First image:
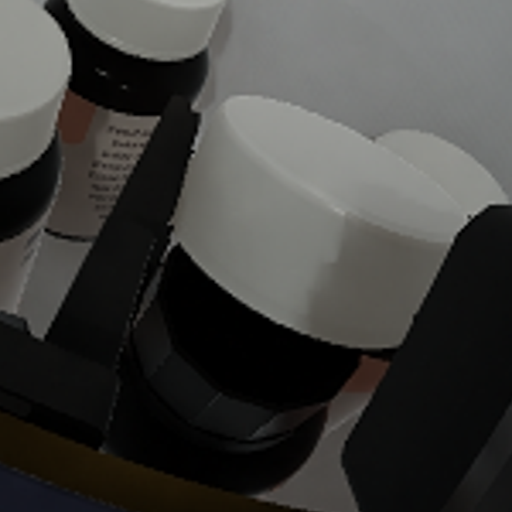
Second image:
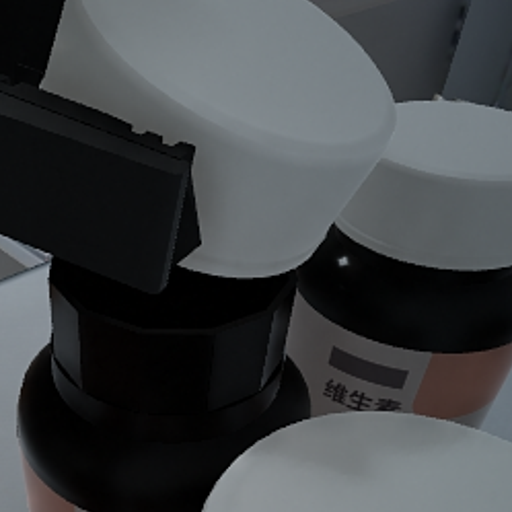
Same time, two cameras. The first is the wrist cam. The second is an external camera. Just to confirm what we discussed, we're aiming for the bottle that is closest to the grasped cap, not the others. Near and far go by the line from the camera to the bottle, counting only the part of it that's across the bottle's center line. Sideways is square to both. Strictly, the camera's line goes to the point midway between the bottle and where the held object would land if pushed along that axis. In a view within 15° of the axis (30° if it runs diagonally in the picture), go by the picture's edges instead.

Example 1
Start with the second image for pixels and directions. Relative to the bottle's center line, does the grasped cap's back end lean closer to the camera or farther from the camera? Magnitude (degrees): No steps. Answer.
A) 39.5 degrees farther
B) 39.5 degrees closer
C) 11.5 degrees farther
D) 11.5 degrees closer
D
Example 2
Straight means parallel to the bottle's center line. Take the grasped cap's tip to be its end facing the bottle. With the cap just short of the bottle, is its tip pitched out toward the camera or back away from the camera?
Back away from the camera
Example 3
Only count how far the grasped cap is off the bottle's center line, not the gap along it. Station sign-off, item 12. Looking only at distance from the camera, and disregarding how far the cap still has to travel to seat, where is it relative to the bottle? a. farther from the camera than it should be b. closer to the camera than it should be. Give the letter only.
a
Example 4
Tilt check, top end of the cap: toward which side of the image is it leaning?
Right
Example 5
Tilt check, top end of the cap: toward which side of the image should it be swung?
Left
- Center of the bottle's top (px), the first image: (265, 311)
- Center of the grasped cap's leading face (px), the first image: (297, 256)
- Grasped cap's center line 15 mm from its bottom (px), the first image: (339, 184)
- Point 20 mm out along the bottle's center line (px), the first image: (314, 254)
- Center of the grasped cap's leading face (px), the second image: (186, 159)
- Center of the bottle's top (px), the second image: (170, 262)
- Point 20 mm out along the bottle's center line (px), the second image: (177, 142)
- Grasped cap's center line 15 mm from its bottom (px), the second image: (231, 67)
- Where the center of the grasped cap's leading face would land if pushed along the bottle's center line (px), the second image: (179, 259)
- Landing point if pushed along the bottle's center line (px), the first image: (257, 304)
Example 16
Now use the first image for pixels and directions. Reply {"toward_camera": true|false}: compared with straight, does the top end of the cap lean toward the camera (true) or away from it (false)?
{"toward_camera": false}
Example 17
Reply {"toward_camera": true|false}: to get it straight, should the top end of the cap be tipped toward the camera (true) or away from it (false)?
{"toward_camera": true}
